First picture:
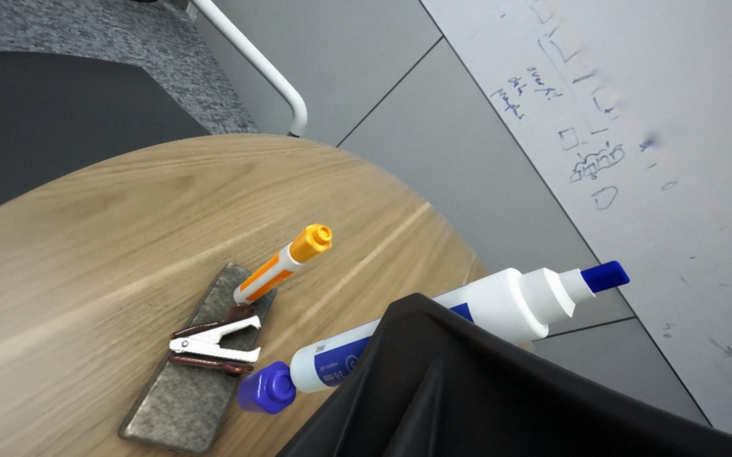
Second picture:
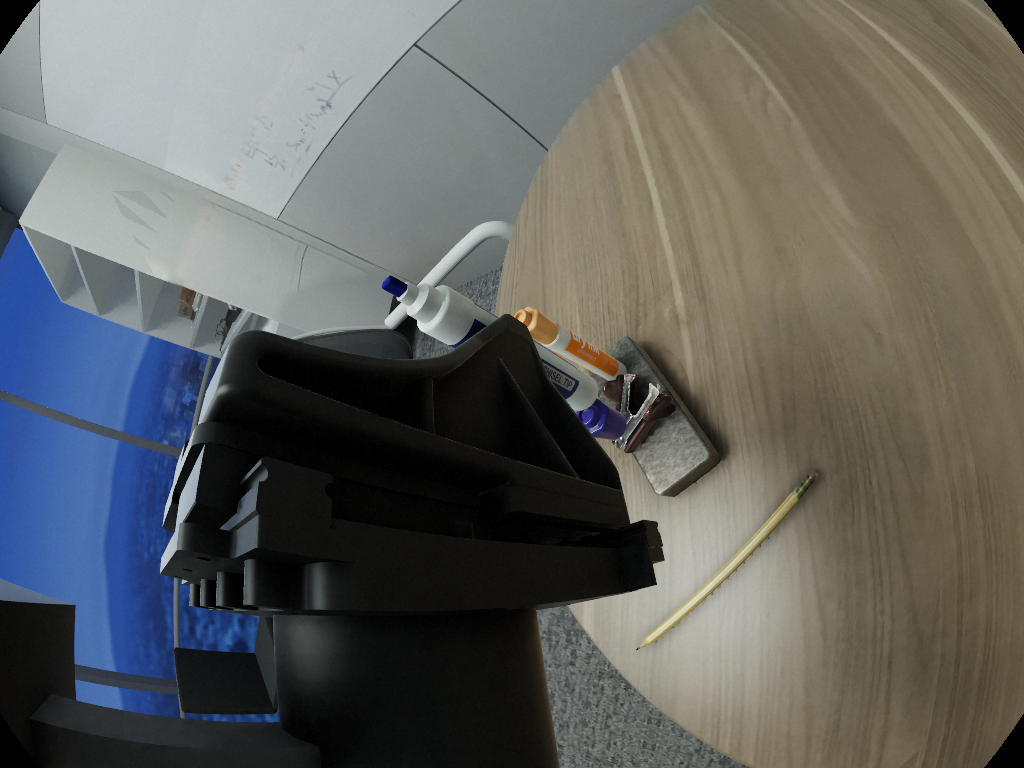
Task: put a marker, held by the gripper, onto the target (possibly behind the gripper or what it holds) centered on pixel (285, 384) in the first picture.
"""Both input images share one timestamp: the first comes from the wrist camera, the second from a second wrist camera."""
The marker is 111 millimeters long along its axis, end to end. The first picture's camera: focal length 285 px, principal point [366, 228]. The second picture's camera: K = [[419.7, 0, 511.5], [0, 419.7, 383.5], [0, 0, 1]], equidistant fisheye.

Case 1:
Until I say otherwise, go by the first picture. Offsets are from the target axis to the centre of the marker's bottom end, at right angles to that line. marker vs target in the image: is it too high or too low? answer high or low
high

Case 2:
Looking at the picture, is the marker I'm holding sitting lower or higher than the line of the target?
higher

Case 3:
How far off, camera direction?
9 mm too far from the camera.

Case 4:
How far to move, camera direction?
9 mm toward the camera.

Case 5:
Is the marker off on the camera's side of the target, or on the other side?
the other side

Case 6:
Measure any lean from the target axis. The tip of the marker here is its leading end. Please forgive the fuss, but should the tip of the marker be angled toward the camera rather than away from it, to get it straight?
No

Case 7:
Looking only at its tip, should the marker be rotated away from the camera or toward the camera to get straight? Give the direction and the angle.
Away from the camera, 4°

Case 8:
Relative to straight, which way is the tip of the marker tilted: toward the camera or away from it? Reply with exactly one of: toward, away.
toward
